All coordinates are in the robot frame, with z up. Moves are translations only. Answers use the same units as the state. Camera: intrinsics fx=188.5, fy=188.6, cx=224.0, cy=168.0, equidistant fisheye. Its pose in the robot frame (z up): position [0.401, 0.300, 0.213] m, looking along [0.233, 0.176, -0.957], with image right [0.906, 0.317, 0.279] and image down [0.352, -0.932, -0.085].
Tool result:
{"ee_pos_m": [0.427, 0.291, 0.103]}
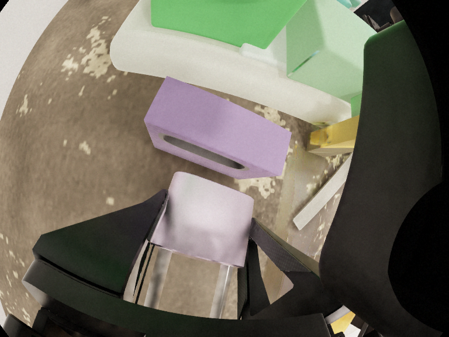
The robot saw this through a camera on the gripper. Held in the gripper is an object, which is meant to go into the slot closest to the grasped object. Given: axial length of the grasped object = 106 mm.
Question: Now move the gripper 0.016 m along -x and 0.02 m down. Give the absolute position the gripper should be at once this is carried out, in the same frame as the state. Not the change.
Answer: [0.411, 0.291, 0.083]
